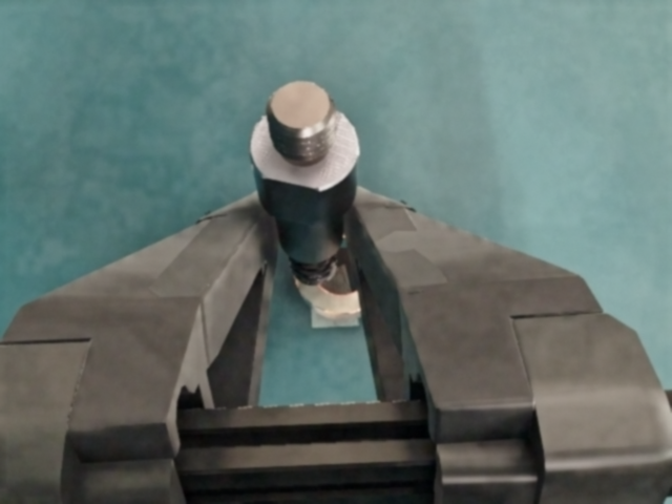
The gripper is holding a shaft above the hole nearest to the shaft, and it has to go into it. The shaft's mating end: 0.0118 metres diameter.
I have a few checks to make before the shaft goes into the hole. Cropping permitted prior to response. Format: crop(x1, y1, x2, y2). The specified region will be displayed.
crop(220, 160, 400, 340)
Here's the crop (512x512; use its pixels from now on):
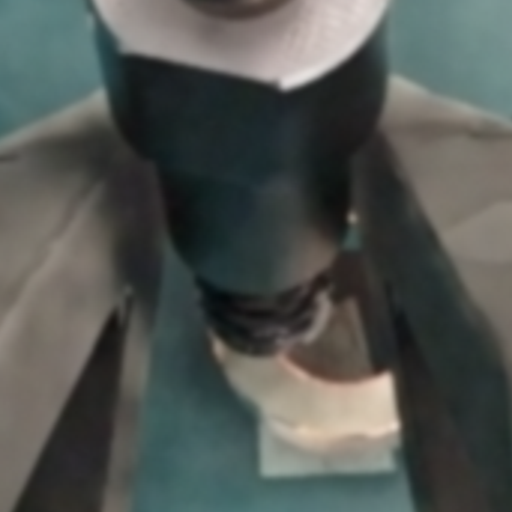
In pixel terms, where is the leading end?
(267, 304)
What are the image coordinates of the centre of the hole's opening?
(345, 301)
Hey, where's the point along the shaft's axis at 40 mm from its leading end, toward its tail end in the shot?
(248, 78)
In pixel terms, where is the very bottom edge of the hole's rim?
(345, 384)
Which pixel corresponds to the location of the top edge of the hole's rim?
(345, 219)
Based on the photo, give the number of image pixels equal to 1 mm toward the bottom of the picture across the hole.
10.7
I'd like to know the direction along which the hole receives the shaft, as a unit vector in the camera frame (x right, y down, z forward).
[0.05, 0.26, 0.96]
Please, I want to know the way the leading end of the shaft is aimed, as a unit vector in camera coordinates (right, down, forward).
[0.00, 0.42, 0.91]
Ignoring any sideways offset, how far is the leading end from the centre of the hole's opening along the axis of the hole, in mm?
Hard to tell from nearly end-on: probably 0 to 19 mm. A look from the side would settle it.
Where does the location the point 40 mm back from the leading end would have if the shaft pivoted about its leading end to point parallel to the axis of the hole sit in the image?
(223, 165)
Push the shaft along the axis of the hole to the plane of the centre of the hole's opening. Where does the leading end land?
(270, 313)
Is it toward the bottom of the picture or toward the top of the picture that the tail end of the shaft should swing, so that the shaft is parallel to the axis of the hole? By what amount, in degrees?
Down, 10 deg
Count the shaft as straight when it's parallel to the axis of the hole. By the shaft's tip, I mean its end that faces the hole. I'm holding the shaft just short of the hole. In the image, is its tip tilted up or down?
Down
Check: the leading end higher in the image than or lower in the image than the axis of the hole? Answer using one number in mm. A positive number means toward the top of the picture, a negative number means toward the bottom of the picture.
-1
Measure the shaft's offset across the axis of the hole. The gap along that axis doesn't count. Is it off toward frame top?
No
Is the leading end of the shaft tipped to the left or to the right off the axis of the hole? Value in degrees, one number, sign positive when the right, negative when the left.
-2
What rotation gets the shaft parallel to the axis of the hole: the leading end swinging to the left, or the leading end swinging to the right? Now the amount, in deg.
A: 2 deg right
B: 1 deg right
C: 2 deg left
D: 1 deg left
A
